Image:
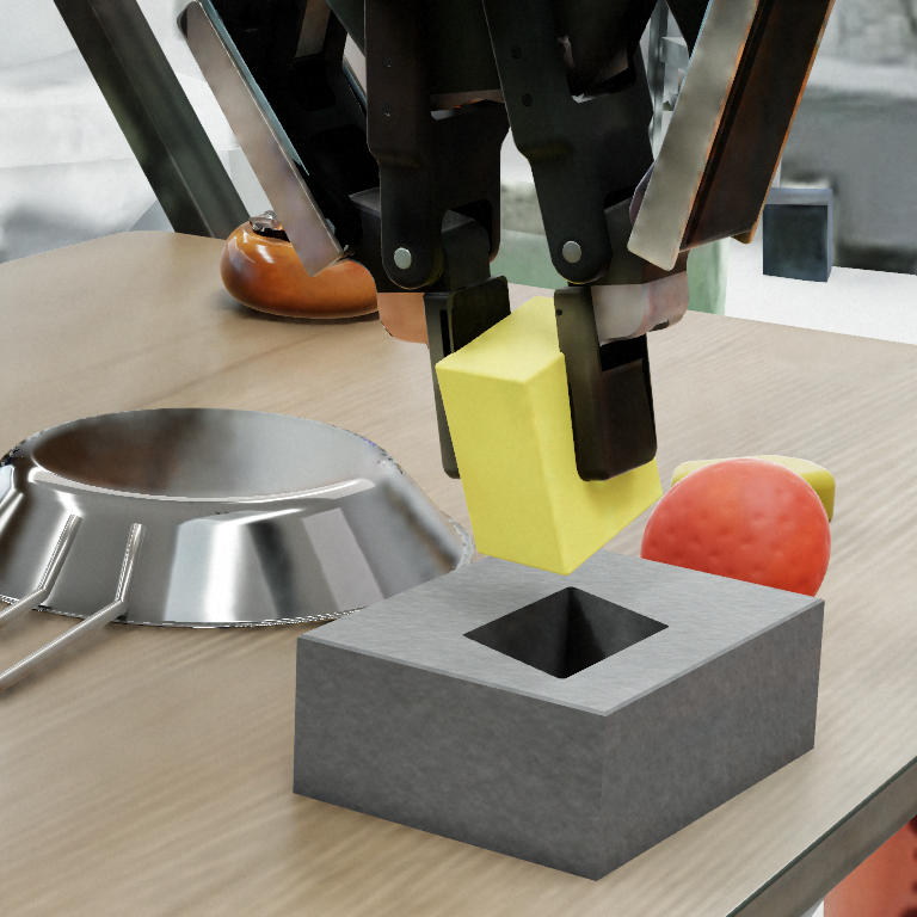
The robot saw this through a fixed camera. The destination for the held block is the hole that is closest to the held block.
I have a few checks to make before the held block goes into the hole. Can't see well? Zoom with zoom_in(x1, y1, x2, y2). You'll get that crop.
zoom_in(290, 230, 810, 750)
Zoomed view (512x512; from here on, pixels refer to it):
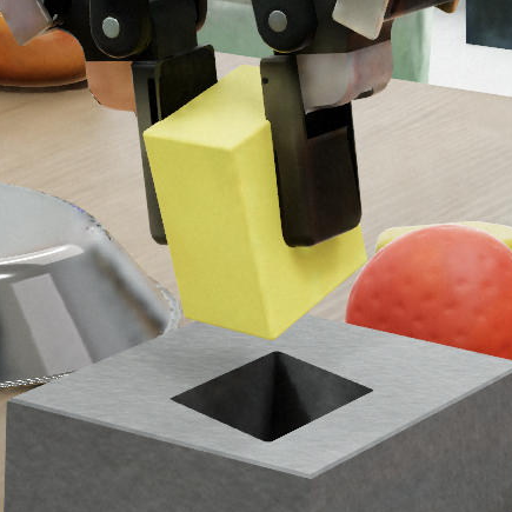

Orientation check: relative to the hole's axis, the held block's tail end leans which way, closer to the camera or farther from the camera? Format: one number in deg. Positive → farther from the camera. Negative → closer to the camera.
-5

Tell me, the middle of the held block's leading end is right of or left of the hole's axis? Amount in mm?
0.2 mm left

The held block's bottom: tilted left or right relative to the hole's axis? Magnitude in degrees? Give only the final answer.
14 degrees right

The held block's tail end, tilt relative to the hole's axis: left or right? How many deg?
14 degrees left

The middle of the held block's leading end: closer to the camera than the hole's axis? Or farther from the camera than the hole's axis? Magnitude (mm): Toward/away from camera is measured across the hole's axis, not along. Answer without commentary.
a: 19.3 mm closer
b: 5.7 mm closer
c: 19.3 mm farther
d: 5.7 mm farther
d

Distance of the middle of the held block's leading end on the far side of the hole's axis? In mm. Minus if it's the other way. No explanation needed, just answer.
5.7

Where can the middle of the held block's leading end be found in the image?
[277, 290]

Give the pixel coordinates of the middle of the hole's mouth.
[272, 394]

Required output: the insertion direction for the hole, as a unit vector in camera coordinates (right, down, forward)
[-0.04, 0.96, 0.26]

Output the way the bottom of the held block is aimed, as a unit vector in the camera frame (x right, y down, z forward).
[0.21, 0.92, 0.32]

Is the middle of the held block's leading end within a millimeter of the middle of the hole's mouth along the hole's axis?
no

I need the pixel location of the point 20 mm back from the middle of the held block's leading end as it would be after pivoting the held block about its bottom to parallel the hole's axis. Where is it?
[281, 194]

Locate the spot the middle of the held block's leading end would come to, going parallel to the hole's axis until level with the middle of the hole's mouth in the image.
[272, 385]

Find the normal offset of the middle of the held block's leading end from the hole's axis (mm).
5.7
